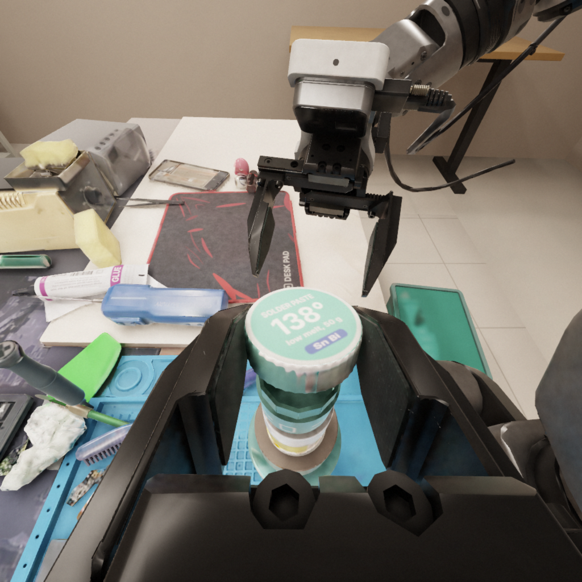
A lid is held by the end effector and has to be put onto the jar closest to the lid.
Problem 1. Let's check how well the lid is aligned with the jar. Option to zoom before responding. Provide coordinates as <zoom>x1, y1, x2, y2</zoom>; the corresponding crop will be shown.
<zoom>180, 260, 410, 490</zoom>
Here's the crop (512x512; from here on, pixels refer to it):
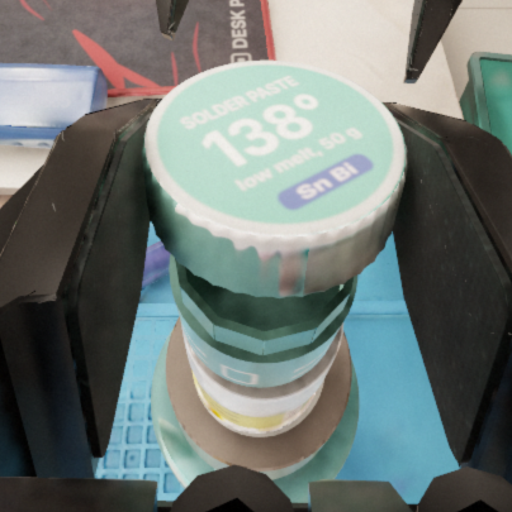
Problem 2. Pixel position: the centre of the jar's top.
[265, 241]
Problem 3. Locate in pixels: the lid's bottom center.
[270, 191]
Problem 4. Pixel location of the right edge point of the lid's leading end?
[394, 203]
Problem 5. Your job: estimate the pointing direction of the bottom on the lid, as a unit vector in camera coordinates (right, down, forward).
[-0.03, 0.81, 0.58]
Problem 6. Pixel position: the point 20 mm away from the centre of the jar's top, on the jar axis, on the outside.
[271, 186]
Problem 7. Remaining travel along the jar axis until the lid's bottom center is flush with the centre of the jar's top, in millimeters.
15.3 mm
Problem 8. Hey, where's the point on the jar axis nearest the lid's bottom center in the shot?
[270, 200]
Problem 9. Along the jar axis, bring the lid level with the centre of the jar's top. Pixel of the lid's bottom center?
[266, 232]
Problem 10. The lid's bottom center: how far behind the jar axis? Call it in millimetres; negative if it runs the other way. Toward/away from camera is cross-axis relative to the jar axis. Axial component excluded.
+1.7
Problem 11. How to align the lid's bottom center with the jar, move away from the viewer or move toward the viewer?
Toward
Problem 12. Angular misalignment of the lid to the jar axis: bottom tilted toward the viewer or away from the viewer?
Toward
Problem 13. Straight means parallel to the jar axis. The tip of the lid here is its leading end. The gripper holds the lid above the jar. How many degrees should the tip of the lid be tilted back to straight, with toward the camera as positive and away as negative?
-15°
